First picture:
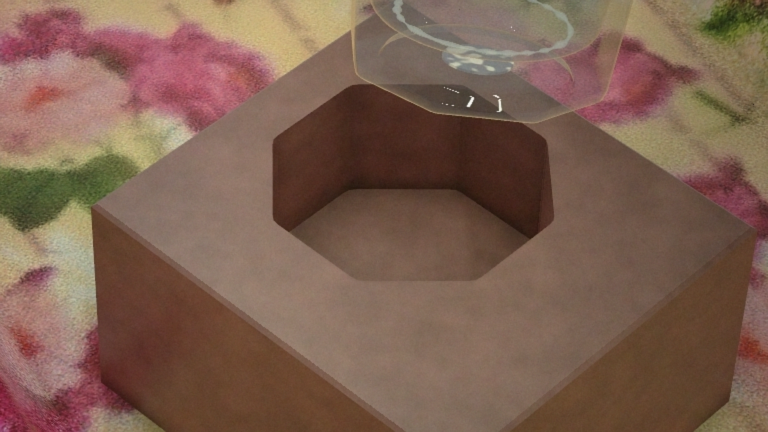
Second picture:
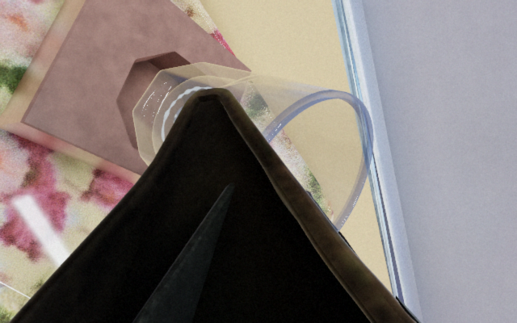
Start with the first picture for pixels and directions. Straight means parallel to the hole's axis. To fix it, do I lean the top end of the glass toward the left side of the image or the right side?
Left side
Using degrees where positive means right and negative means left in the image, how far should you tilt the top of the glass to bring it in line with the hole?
-5°
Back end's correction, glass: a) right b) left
b
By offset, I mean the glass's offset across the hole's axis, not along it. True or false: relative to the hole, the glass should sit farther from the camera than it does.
False
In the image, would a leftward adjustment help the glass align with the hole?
Yes
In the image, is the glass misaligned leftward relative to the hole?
No
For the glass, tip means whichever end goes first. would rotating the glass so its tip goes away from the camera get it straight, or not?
yes
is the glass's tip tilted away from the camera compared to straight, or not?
no
